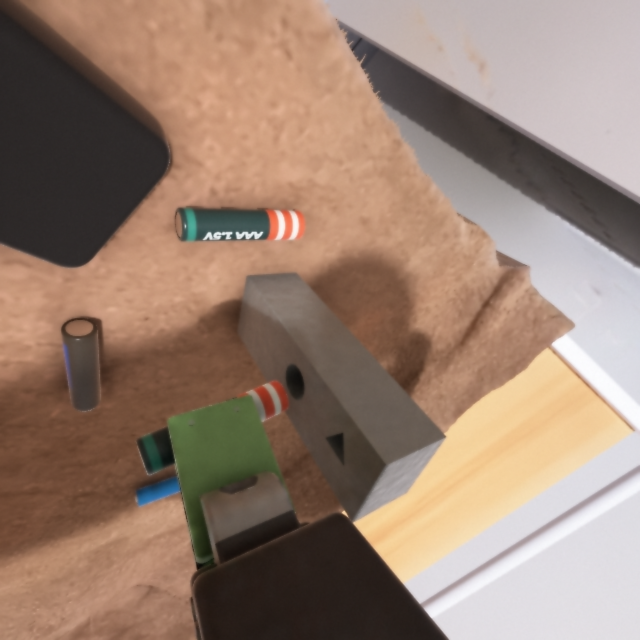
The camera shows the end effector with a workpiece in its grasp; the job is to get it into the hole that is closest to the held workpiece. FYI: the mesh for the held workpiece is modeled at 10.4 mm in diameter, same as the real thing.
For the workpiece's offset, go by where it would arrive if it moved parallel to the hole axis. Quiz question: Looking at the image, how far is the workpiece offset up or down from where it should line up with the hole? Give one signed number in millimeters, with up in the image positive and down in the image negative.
-2.8 mm
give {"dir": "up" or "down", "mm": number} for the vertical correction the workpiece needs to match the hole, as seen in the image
{"dir": "up", "mm": 2.8}
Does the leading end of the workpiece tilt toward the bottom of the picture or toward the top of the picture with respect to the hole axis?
Up
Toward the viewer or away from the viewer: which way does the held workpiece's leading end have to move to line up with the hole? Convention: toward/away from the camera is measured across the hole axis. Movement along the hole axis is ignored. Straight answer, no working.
Away
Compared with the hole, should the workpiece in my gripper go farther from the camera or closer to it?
It should go farther from the camera.
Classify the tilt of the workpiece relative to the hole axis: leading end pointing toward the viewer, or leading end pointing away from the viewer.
Toward
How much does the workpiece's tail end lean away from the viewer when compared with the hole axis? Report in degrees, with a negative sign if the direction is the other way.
4
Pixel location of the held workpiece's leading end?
x=283, y=393
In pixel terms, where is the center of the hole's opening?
x=294, y=382
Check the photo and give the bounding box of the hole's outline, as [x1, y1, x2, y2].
[285, 364, 304, 400]
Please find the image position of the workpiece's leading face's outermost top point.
x=278, y=379
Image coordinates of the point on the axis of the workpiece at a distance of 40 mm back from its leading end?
x=157, y=450
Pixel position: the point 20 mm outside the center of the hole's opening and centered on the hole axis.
x=240, y=395
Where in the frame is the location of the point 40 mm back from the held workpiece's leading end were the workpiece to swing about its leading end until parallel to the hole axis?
x=153, y=428
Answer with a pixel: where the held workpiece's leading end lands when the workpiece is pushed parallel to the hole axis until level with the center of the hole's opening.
x=301, y=388
